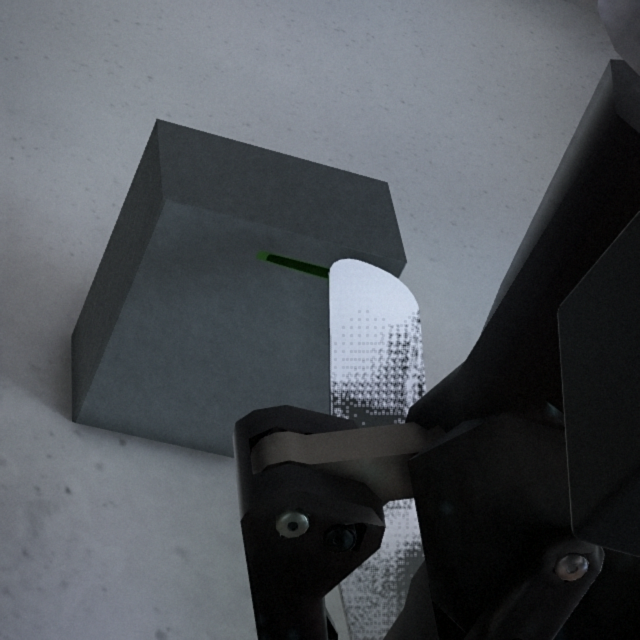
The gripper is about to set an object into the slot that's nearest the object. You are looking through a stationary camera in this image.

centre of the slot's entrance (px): [316, 270]
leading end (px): [373, 266]
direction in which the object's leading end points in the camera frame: [-0.01, -0.64, 0.77]
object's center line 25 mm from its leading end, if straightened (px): [385, 322]
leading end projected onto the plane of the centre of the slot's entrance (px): [368, 244]

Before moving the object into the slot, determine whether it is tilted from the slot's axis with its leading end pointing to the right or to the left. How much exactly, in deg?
6° right

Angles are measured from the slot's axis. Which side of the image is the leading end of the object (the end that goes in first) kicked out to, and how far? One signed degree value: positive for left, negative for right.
-6°

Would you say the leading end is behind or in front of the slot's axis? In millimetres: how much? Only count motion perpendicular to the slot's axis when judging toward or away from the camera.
5.6 mm in front

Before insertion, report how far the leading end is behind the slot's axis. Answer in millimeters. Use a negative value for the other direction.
-5.6

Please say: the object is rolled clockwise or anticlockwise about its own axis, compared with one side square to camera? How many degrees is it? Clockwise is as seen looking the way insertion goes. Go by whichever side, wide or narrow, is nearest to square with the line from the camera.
32° clockwise

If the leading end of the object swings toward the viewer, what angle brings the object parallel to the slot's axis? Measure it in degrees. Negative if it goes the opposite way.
-1
